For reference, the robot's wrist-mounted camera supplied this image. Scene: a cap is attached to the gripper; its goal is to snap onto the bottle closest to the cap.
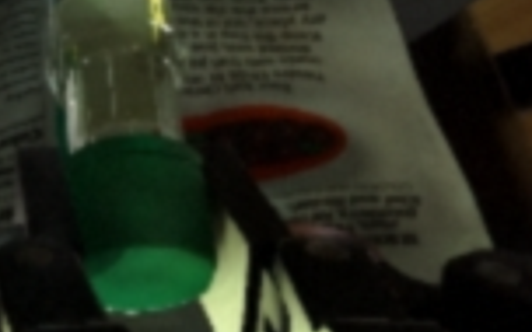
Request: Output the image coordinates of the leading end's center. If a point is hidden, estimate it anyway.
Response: (129, 174)
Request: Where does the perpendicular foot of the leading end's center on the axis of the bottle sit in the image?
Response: (131, 196)
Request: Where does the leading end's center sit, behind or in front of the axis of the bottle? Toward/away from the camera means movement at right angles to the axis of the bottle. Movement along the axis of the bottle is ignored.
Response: in front
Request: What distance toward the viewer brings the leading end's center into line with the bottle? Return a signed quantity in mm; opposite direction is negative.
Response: -7
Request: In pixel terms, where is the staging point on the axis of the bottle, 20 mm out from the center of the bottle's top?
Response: (138, 251)
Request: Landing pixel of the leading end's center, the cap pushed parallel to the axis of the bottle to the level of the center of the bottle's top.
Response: (123, 130)
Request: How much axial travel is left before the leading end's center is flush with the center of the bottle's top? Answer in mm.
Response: 9 mm
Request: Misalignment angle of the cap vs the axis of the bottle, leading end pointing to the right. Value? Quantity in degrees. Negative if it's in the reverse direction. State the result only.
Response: 0
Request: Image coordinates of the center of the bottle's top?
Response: (126, 152)
